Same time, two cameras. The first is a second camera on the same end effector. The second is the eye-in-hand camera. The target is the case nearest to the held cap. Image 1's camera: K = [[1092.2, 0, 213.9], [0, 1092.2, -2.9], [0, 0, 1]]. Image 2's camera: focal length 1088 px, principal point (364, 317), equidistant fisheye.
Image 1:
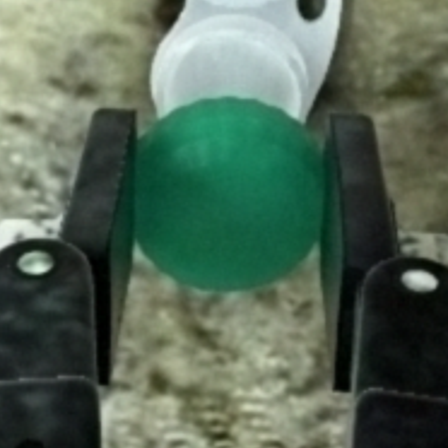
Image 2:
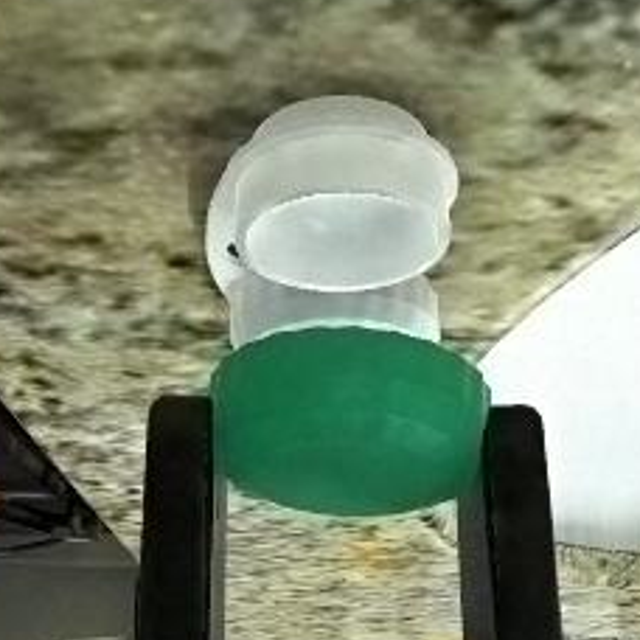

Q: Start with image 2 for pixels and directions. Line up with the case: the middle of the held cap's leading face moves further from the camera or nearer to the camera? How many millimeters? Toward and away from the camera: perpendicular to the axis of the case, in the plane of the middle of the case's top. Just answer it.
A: 4.1 mm further
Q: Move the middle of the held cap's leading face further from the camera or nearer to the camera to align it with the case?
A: further
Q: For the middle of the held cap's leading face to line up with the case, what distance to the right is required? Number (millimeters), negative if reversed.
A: -0.4
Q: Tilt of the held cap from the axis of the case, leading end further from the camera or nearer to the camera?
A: further
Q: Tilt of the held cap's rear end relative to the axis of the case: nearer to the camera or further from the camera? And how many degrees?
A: 6° nearer
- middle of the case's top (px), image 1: (231, 100)
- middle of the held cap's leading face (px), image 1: (225, 182)
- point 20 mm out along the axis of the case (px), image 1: (228, 153)
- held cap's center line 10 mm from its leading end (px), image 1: (228, 221)
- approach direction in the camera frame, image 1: [0.04, -0.33, 0.94]
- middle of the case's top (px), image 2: (342, 244)
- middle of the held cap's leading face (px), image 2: (350, 396)
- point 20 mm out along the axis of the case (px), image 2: (346, 394)
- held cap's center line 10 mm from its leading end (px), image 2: (346, 478)
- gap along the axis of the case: 21.9 mm
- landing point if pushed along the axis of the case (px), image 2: (345, 227)
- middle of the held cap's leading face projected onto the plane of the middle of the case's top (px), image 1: (229, 122)
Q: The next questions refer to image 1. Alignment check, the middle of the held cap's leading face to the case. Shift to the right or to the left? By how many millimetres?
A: 0.1 mm right
